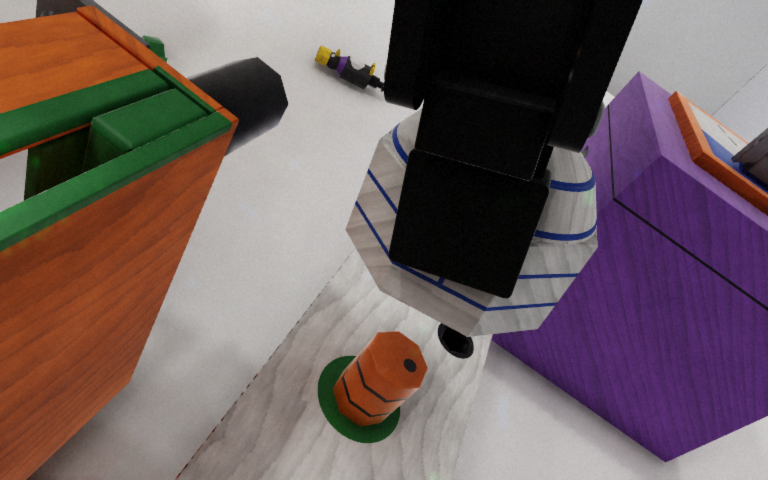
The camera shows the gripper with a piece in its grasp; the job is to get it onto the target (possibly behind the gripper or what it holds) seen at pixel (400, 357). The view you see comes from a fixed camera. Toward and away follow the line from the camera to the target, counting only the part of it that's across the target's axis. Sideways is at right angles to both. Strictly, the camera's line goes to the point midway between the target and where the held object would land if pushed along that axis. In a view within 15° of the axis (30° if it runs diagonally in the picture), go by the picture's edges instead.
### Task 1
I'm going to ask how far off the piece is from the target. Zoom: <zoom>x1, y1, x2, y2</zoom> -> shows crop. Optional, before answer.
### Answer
<zoom>260, 90, 600, 430</zoom>
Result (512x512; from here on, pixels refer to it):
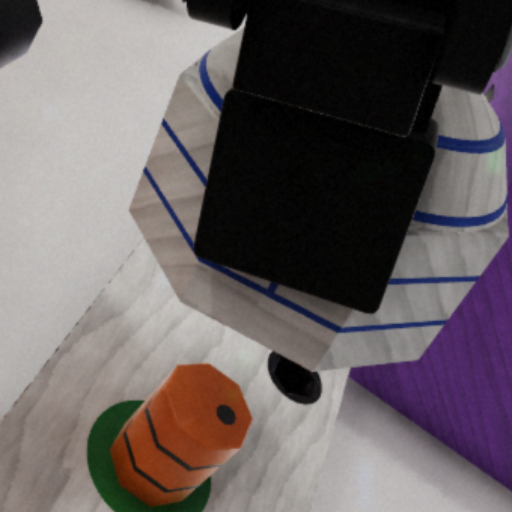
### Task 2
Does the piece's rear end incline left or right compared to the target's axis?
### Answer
left
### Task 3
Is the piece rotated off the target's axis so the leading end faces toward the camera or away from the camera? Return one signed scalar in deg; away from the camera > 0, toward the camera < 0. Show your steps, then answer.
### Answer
Leading end at [283, 254]
10 mm back along its center line: [317, 190]
If it were straight, that would be at [329, 201]
The difference has a component of 2.0 px away from the camera
At about 4.21 px/mm, that's 2.0 / 4.21 = 0.5 mm
Its rear end leans asin(0.5 / 10) = 3° that way, so its leading end points toward the camera
=> -3
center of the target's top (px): [211, 402]
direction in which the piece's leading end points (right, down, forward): [-0.34, 0.78, 0.53]
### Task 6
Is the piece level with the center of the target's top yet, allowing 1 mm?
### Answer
no
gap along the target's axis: 33.0 mm
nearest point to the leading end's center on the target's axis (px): [335, 276]
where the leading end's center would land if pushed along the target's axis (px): [165, 387]
